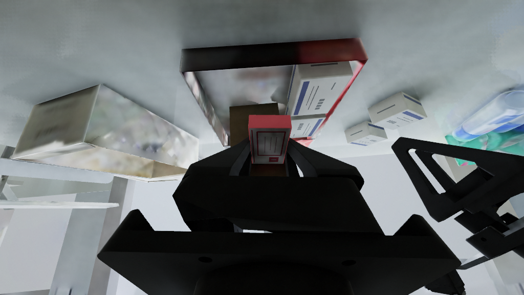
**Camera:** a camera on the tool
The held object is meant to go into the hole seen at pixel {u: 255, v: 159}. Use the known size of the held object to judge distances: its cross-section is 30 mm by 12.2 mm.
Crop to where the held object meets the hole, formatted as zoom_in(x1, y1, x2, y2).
zoom_in(220, 90, 330, 200)
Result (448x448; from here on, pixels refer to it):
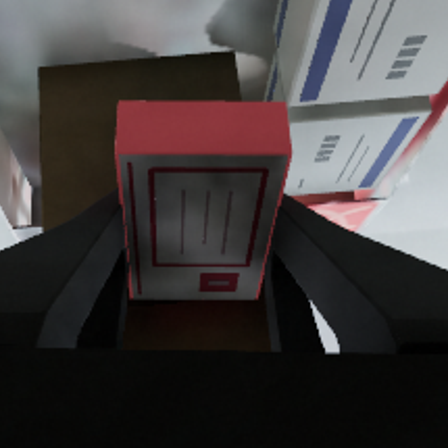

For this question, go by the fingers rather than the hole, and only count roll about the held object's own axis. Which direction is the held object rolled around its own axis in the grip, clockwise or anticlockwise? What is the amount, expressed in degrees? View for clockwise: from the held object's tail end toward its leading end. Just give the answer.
1 degree anticlockwise

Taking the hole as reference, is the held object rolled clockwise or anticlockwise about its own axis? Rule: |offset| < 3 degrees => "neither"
clockwise

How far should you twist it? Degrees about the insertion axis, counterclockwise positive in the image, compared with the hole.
+5

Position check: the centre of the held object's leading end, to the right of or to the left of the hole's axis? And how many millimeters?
12.4 mm right

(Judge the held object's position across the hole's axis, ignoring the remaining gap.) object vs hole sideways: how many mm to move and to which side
12.4 mm, left

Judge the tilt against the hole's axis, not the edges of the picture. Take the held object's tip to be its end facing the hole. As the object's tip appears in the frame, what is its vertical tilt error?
Tip tilted down

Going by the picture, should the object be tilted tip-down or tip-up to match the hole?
tip-up

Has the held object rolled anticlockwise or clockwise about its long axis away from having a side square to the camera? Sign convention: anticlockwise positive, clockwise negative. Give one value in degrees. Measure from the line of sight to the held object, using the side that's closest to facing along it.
4

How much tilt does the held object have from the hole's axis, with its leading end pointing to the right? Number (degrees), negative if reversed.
-1

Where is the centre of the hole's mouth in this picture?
(142, 280)

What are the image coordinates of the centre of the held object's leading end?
(193, 277)

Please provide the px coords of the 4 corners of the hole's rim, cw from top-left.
(79, 260), (202, 249), (207, 300), (81, 311)

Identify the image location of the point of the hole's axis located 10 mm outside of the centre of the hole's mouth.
(140, 269)

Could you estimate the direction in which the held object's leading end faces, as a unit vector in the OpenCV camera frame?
[0.00, 0.55, 0.84]

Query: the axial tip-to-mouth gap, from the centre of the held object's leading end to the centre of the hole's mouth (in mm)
4.4

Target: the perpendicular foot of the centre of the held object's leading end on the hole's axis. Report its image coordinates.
(141, 275)

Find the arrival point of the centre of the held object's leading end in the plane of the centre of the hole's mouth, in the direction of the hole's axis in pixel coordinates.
(193, 281)
